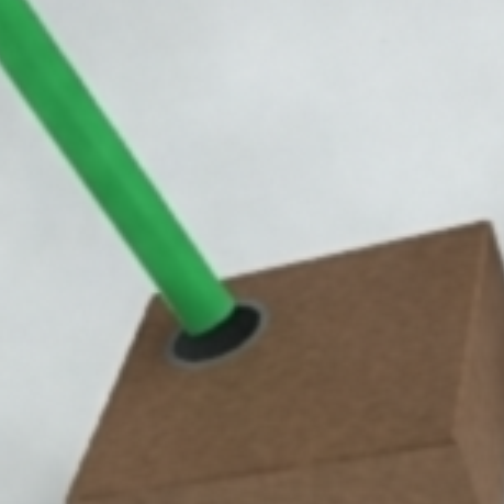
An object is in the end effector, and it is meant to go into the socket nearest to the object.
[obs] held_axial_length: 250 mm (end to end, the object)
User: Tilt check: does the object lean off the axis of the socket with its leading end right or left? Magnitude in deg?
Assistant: Right, 10 degrees

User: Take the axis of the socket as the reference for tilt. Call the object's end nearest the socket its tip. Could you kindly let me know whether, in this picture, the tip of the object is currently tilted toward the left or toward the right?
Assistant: The tip is tilted toward the right.

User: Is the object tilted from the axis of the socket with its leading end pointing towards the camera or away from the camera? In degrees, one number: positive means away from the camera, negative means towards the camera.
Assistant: -12

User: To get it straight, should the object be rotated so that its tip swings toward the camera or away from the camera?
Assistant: Away from the camera
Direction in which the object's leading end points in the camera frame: [0.57, 0.75, 0.32]
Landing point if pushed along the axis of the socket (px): (217, 332)
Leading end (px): (211, 318)
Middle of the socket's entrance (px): (216, 333)

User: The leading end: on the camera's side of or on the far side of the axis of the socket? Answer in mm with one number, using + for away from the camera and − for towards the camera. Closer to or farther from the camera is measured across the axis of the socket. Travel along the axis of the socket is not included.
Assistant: 0
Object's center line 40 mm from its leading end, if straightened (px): (102, 69)
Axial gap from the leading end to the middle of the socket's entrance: 2 mm
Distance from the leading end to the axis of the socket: 0 mm
